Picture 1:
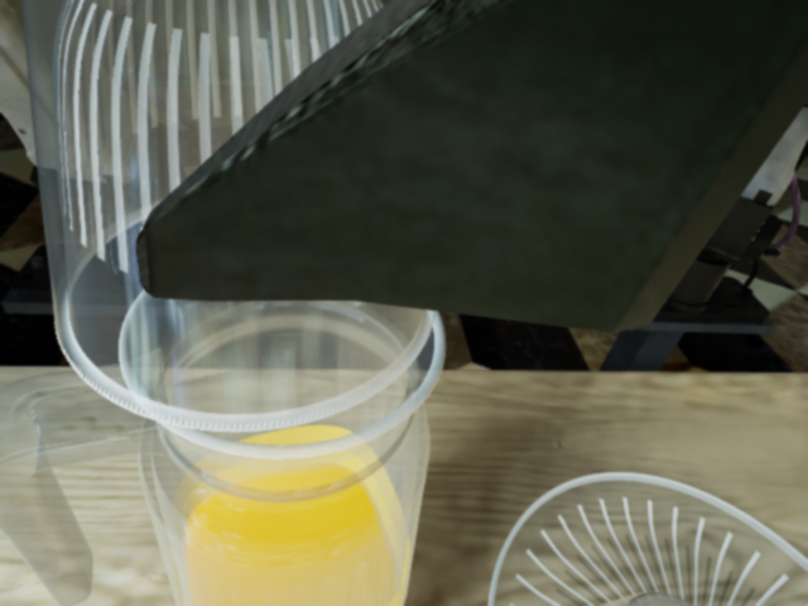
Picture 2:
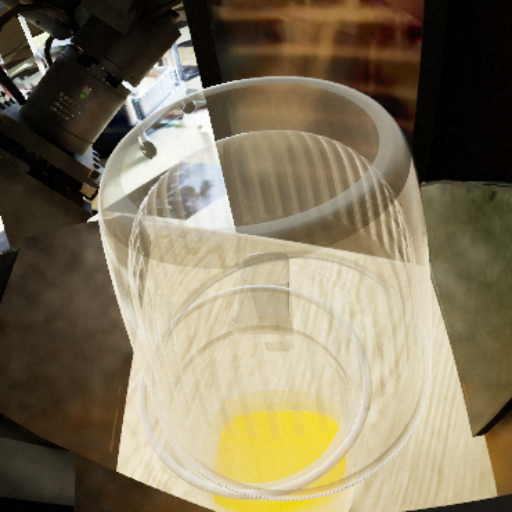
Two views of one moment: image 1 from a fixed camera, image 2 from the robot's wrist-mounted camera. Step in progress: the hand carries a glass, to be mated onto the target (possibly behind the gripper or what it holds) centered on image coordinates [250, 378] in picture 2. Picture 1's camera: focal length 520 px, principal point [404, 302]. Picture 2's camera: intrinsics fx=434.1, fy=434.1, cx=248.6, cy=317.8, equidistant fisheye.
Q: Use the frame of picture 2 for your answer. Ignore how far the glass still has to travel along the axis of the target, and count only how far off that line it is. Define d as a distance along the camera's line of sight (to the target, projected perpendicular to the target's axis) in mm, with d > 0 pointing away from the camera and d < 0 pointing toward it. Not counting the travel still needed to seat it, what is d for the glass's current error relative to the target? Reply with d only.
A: 2.3
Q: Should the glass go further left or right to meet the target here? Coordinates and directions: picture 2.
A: left
